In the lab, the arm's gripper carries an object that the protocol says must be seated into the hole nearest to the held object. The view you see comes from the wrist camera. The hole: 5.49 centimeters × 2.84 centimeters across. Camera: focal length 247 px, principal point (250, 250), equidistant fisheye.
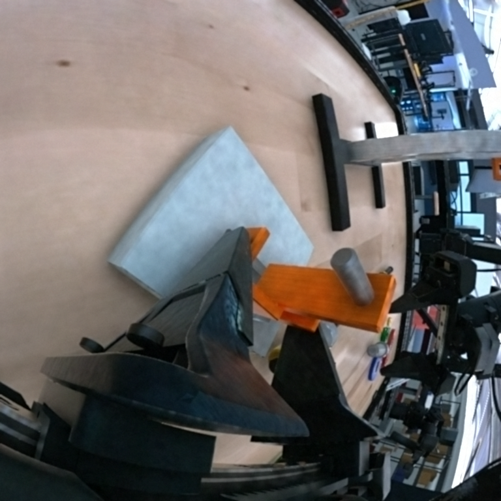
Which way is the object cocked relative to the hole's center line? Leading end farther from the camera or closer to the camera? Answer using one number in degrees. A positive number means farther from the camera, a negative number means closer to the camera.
5
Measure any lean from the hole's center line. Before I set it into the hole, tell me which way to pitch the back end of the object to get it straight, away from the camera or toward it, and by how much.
Away from the camera by 5°
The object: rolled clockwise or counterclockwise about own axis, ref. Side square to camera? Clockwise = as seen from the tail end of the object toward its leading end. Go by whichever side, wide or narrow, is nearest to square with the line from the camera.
Clockwise
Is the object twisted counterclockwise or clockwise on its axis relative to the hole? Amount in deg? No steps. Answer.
2 deg clockwise
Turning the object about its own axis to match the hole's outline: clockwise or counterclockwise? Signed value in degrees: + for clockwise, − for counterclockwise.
-2
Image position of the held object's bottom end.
(256, 283)
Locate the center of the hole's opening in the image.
(248, 286)
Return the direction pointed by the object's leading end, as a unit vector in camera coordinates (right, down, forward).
[-0.65, -0.04, 0.76]
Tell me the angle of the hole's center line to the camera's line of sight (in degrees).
46
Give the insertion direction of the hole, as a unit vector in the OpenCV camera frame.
[-0.71, -0.05, 0.70]
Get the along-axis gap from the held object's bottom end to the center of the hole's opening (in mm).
5.2
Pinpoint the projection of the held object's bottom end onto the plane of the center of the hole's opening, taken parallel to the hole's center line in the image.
(248, 282)
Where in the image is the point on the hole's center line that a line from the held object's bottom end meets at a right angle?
(256, 287)
